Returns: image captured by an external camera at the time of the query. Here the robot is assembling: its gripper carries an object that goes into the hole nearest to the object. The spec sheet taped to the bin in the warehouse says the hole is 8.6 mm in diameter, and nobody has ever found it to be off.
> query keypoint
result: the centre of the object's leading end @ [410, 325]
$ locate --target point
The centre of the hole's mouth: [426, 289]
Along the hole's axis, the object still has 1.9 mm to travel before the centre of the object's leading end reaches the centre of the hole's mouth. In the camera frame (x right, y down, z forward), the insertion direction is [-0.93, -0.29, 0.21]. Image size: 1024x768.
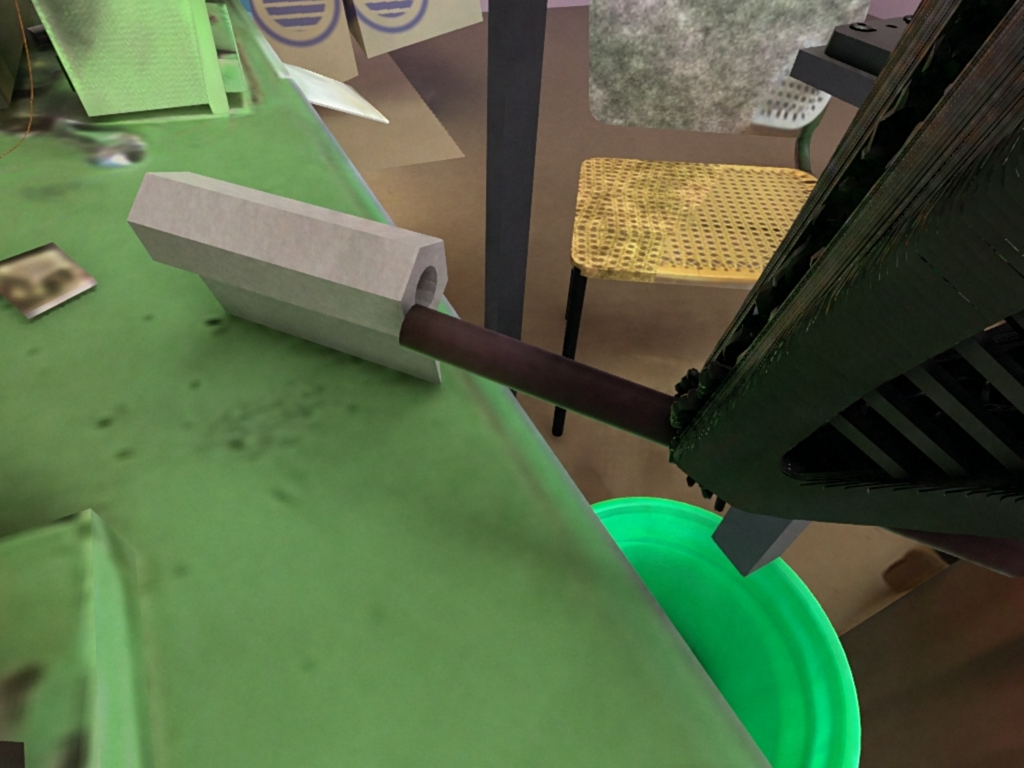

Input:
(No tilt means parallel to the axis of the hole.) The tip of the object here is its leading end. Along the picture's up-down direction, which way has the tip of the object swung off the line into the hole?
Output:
Upward
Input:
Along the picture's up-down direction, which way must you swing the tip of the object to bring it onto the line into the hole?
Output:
Downward
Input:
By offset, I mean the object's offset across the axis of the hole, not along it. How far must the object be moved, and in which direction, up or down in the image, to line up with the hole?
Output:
6.6 mm up
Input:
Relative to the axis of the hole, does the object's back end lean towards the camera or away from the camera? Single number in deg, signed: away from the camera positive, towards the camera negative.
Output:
3
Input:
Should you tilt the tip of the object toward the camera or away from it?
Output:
away
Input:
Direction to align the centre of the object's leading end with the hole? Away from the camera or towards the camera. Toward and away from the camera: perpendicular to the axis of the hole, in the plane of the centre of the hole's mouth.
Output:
Away
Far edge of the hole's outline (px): [435, 292]
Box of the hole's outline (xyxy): [414, 265, 437, 313]
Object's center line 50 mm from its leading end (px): [710, 436]
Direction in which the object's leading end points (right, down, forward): [-0.93, -0.35, 0.15]
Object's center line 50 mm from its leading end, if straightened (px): [720, 420]
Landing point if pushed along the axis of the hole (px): [399, 322]
